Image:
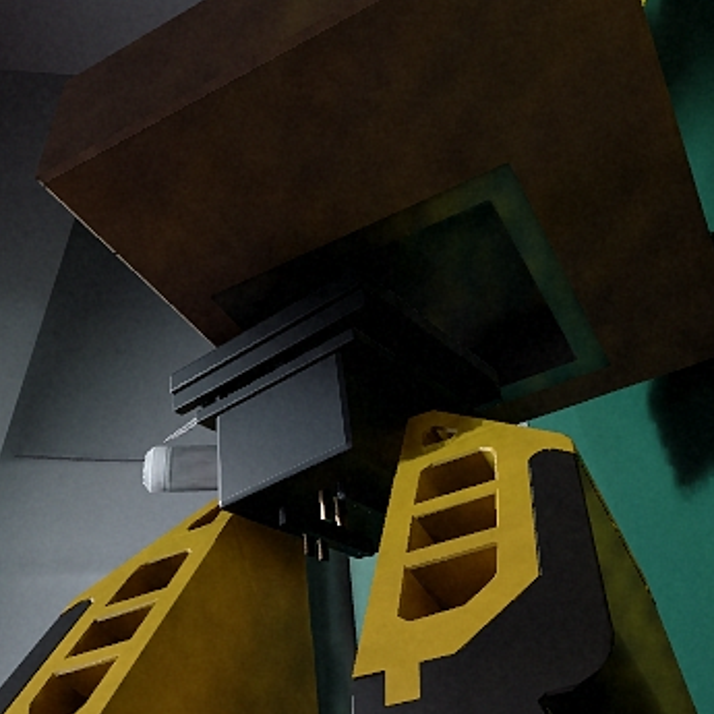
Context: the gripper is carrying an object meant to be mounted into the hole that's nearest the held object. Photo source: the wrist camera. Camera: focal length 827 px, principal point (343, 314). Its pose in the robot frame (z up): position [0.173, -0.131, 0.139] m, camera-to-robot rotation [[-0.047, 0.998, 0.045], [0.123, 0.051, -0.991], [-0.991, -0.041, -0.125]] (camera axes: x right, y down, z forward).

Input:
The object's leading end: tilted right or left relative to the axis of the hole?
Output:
left
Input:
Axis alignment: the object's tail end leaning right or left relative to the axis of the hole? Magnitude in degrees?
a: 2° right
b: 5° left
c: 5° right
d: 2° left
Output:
a
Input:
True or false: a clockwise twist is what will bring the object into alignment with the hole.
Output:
True
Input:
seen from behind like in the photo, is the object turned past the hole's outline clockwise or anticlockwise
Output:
anticlockwise
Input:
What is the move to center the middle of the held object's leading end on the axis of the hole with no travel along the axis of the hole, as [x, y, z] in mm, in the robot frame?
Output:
[-5.3, 5.1, -15.2]
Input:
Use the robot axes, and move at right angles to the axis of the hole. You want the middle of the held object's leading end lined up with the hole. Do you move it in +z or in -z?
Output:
-z
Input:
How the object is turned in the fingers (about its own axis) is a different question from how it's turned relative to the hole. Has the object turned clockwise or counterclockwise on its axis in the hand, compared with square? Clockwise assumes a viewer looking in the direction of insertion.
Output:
counterclockwise
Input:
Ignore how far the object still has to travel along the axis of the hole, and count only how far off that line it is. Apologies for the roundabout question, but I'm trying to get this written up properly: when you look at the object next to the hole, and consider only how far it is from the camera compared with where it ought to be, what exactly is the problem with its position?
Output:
It's too far from the camera
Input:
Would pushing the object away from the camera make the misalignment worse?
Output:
Yes
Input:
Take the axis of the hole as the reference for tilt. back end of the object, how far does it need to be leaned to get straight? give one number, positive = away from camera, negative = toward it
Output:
-7°
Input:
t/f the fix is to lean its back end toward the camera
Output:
true
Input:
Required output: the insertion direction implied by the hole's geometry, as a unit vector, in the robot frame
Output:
[-0.70, -0.72, 0.00]
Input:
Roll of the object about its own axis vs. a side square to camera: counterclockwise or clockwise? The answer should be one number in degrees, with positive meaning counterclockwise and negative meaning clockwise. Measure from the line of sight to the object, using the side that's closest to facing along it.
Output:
35
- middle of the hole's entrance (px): (423, 333)
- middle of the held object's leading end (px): (339, 371)
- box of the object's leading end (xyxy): [169, 263, 497, 450]
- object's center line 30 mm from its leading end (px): (357, 523)
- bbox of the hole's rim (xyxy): [250, 198, 577, 433]
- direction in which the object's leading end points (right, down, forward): [-0.11, -0.80, 0.59]
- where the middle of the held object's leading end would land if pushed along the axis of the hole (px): (338, 355)
